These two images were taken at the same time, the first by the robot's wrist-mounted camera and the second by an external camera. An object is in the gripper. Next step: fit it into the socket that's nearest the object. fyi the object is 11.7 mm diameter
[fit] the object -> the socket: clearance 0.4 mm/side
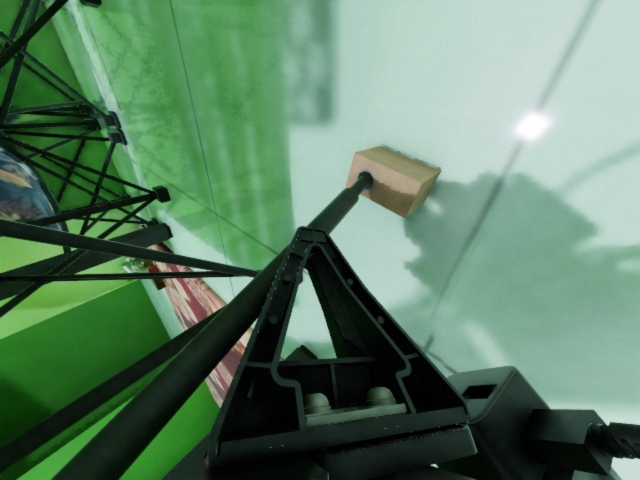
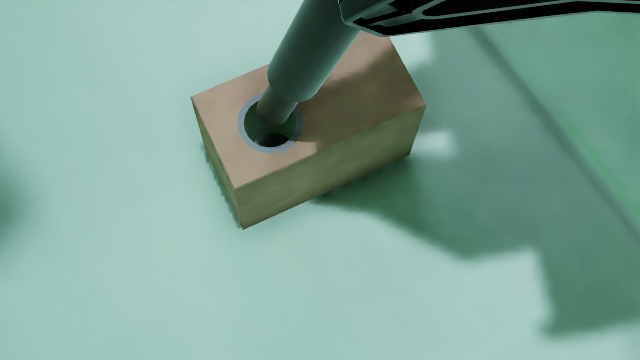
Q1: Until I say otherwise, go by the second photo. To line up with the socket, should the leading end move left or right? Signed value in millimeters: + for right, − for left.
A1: -0.6

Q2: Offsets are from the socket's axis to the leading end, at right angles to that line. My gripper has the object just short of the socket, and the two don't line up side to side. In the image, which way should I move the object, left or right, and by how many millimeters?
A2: Left, 0.6 mm

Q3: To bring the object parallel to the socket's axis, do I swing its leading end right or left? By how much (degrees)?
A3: 13.1 degrees right

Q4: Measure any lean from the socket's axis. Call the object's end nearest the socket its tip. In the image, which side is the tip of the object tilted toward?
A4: Left

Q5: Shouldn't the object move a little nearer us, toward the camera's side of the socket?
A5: Yes

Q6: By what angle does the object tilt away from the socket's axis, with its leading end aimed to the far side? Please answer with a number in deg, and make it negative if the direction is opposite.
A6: 3.7

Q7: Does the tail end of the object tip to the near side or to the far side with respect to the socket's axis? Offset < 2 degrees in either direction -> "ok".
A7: Near side
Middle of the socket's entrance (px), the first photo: (365, 180)
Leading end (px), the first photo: (364, 180)
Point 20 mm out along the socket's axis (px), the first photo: (349, 187)
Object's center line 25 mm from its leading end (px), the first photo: (348, 197)
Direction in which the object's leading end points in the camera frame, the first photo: [0.52, -0.58, 0.63]
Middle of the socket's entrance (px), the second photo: (270, 122)
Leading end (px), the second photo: (271, 111)
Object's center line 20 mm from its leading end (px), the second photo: (290, 81)
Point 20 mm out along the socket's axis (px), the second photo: (267, 89)
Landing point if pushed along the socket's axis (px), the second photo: (272, 116)
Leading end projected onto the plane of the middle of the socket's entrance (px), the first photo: (367, 179)

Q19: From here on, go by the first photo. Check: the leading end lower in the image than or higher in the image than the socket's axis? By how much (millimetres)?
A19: 0.1 mm higher
